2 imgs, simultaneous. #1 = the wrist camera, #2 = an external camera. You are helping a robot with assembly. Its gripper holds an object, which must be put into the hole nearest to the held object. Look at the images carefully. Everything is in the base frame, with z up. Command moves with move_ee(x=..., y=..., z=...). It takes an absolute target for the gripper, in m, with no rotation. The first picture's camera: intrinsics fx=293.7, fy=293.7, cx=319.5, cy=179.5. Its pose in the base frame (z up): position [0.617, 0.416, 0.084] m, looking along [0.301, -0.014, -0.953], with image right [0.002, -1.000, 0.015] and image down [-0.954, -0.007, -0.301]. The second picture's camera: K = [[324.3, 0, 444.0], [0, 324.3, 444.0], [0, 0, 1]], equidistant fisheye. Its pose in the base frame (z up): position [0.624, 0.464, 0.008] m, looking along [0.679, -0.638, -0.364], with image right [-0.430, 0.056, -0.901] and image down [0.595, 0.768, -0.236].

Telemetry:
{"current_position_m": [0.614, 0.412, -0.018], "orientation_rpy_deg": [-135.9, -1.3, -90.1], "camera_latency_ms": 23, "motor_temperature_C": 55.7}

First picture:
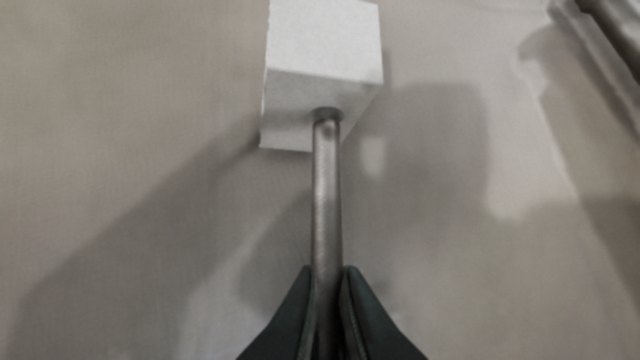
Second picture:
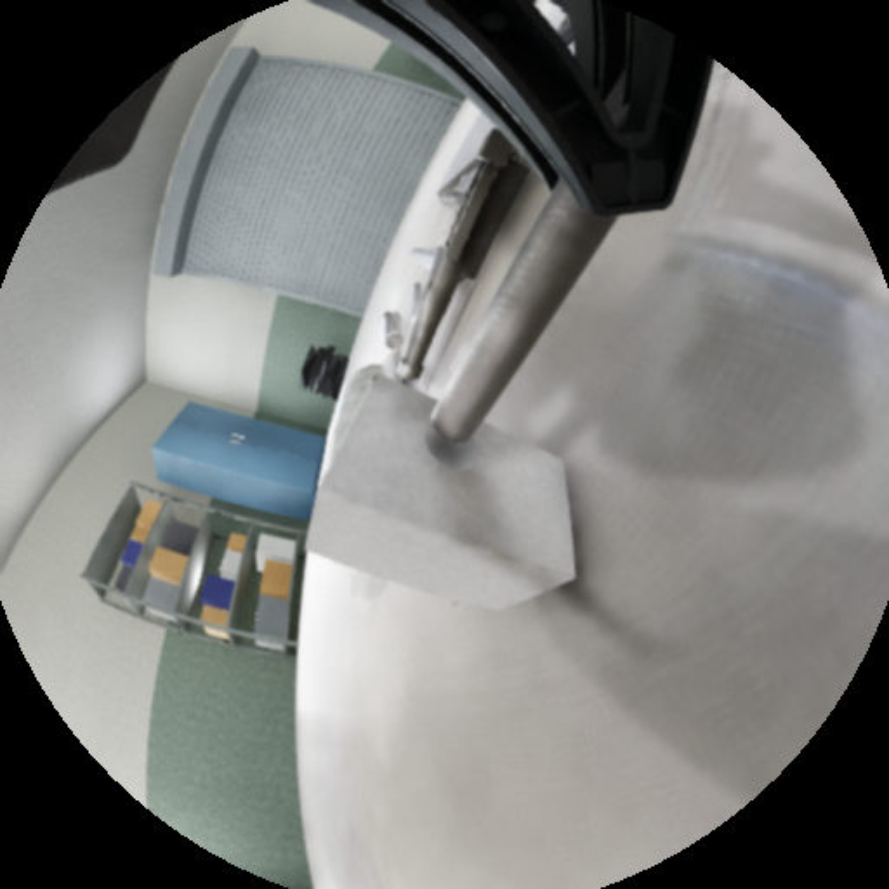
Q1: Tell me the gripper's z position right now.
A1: -0.018
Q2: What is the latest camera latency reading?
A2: 23 ms
